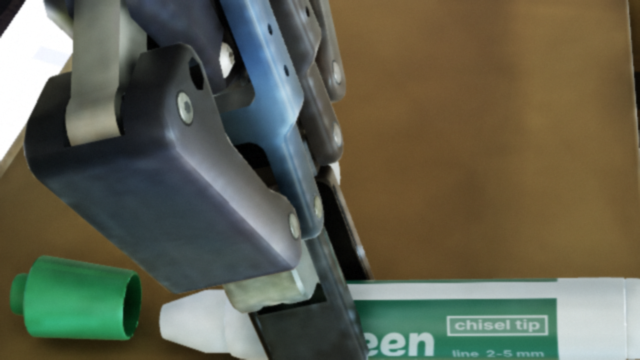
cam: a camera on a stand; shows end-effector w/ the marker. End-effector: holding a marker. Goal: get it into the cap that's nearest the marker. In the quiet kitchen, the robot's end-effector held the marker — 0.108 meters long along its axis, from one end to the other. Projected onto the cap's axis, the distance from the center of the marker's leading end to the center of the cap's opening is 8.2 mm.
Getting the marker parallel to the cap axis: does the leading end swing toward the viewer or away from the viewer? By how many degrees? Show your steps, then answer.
If it were straight, the marker would be seen about 76° from end-on
It's seen about 72° from end-on
Its rear end leans 76 - 72 = 4° toward the viewer, so its leading end points away from the viewer
So: toward, 4 deg
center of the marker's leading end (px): (164, 321)
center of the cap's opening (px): (131, 305)
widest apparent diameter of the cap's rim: 63 px
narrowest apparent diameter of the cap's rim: 17 px
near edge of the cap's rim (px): (123, 304)
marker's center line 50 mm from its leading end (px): (378, 320)
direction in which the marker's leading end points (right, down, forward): [-0.98, 0.03, 0.20]
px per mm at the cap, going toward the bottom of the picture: 4.3
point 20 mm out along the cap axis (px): (215, 314)
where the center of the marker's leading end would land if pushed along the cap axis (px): (130, 317)
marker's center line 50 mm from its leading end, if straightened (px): (379, 343)
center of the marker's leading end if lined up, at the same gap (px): (166, 309)
